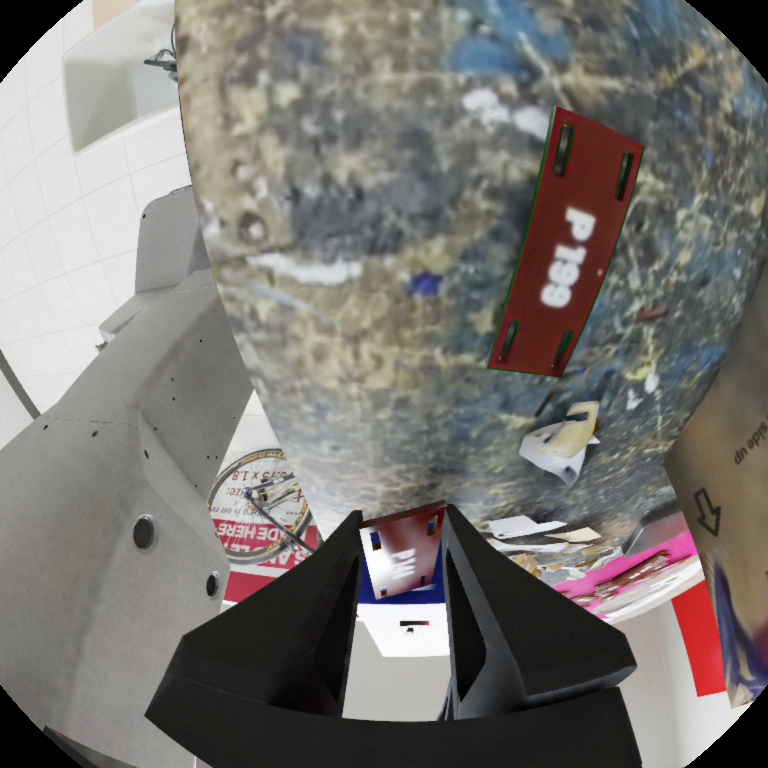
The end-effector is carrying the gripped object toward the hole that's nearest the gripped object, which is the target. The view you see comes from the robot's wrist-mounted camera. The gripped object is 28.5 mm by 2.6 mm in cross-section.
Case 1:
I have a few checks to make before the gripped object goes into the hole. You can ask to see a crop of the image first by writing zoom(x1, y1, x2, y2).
zoom(350, 500, 470, 620)
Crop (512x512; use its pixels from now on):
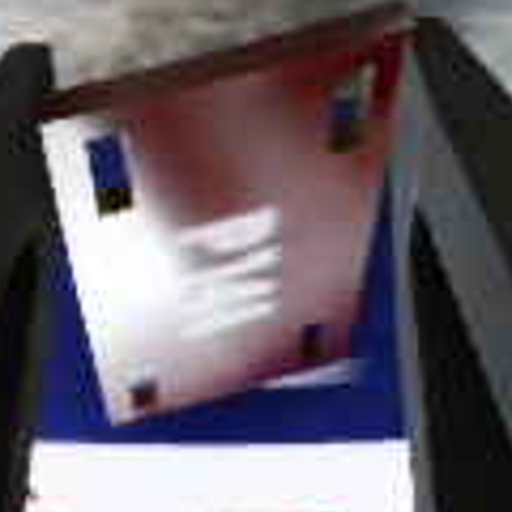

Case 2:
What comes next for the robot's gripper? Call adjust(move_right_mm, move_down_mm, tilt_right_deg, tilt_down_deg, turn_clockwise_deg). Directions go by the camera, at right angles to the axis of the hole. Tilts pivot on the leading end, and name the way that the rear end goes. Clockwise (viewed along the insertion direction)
adjust(2.8, -2.1, 1, 3, 17)

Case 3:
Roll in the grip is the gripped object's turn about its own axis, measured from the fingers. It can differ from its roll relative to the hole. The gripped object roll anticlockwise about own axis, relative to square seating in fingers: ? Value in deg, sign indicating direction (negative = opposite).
18
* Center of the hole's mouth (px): (247,373)
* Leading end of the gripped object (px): (225,385)
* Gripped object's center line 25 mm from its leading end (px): (226,317)
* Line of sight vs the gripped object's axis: 17°
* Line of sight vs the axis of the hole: 15°
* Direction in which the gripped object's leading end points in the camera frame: [0.04, 0.79, 0.61]
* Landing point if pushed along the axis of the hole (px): (225,390)
